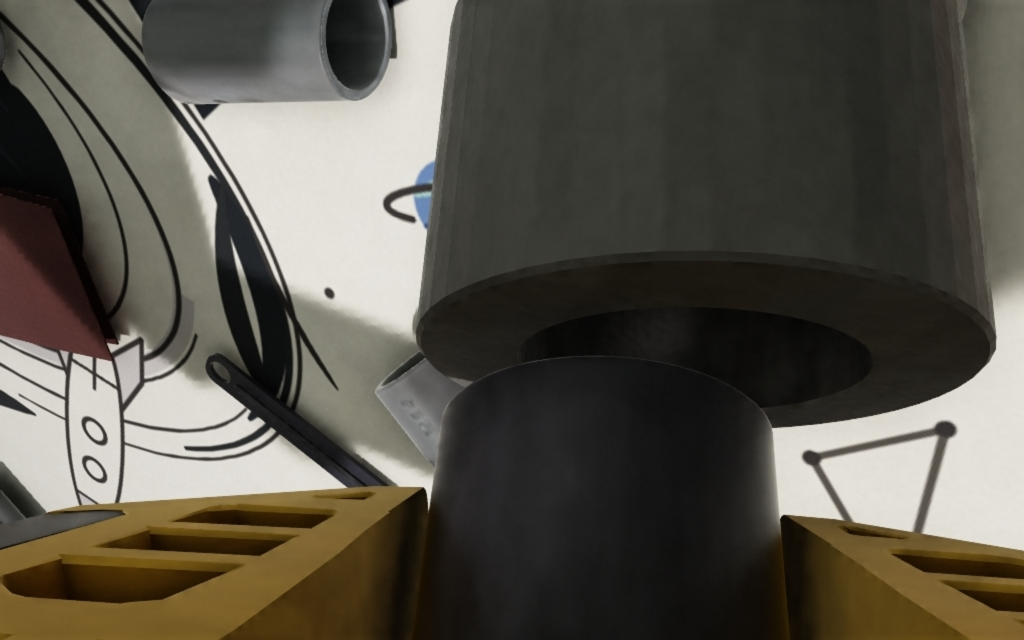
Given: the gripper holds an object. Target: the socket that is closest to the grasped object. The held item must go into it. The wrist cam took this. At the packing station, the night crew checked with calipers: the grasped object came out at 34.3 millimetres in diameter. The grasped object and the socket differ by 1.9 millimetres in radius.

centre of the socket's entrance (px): [688, 367]
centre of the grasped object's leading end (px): [603, 437]
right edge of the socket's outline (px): [868, 373]
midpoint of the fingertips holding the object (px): [596, 567]
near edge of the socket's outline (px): [698, 307]
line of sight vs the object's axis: 64.2°
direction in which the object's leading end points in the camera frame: [0.08, -0.84, 0.54]
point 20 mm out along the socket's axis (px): [687, 552]
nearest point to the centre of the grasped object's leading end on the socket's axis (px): [688, 449]
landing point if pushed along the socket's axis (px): [607, 354]
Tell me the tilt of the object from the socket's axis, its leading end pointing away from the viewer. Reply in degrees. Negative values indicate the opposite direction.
13.4
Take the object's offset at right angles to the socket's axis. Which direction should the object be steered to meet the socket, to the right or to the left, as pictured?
It should be steered to the right.
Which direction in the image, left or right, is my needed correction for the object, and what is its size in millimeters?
Right, 9 mm
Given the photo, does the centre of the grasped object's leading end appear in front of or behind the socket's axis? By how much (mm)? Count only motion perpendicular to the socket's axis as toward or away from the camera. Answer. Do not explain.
4 mm in front
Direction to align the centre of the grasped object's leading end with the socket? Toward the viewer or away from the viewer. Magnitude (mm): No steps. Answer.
4 mm away
